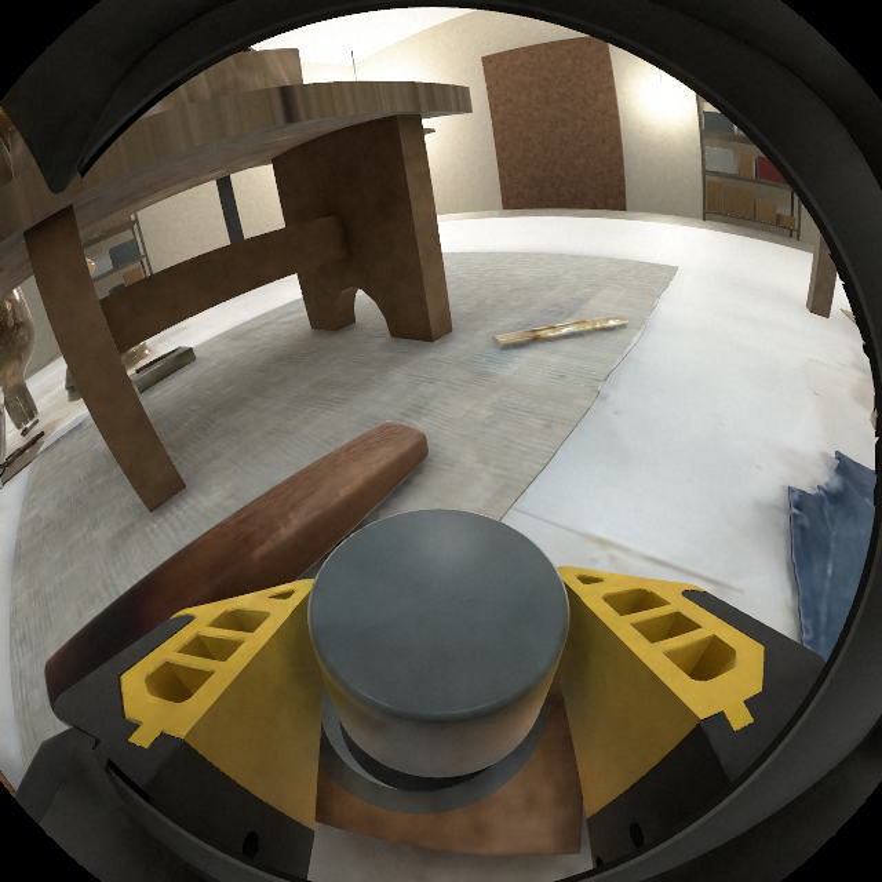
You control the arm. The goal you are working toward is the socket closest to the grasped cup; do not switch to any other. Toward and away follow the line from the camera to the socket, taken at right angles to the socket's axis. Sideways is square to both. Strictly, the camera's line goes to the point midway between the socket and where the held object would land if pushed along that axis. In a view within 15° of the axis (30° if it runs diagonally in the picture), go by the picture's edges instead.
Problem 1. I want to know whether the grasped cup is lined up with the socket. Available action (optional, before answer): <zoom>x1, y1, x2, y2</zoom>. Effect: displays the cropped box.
<zoom>300, 430, 690, 820</zoom>
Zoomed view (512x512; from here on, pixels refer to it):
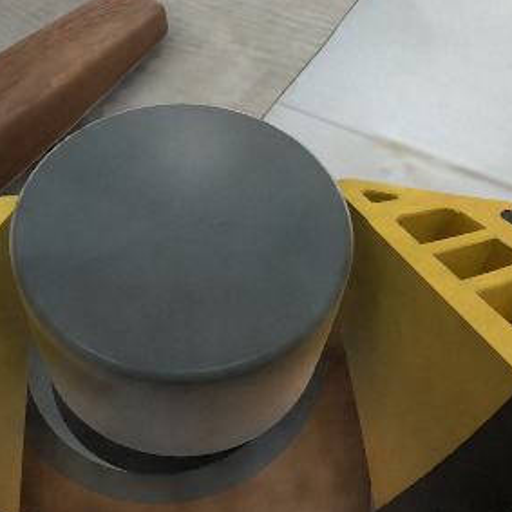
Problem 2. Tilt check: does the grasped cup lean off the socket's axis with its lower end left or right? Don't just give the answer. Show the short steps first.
Lower end at [180, 324]
30 mm back along its center line: [181, 258]
If it were straight, that would be at [154, 265]
The difference has a component of 26.8 px right
At about 5.99 px/mm, that's 26.8 / 5.99 = 4.5 mm
Its back end leans asin(4.5 / 30) = 9° that way, so its lower end points left
Answer: left
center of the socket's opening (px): [154, 344]
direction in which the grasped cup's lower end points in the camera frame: [-0.01, 0.84, 0.54]
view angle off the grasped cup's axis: 22°
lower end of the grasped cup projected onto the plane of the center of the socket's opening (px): [183, 330]
